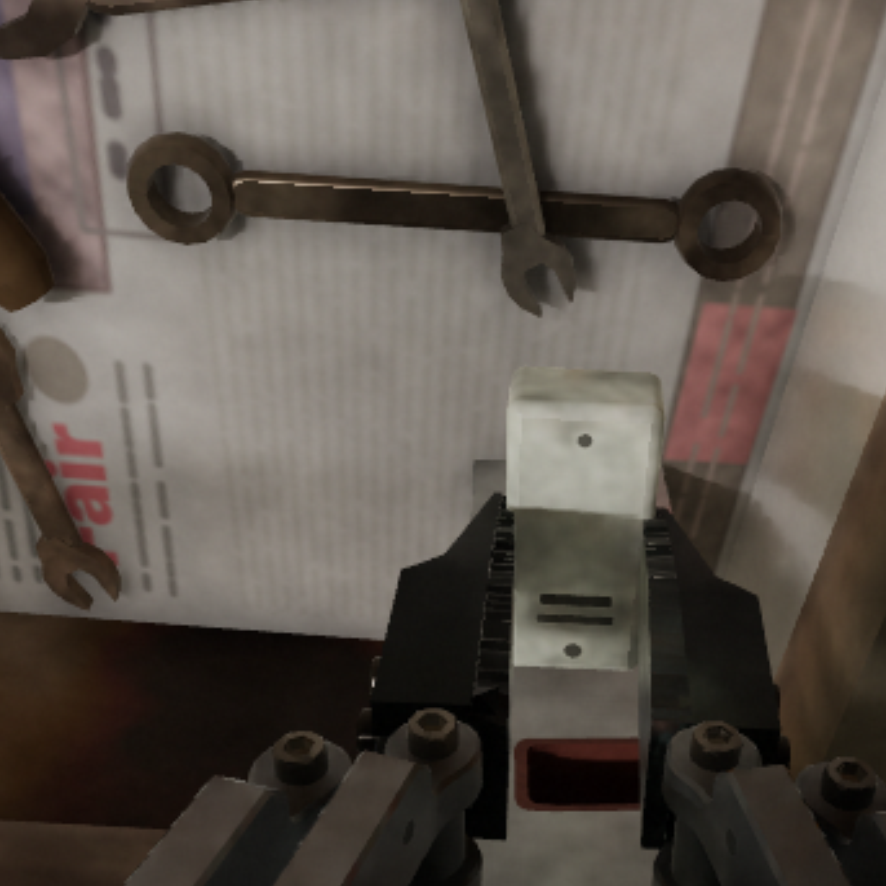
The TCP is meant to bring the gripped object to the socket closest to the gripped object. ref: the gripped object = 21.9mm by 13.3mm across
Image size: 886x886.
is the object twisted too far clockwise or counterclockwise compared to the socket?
clockwise
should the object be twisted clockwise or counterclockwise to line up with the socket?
counterclockwise
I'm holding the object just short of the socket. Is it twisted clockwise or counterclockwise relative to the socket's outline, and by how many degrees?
Clockwise, 4 degrees.
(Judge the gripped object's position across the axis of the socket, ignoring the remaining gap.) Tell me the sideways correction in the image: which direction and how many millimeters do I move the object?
Right, 5.0 mm
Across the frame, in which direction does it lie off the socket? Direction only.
left
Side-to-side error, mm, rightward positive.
-5.0 mm
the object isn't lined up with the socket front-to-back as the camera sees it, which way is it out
back, away from the camera
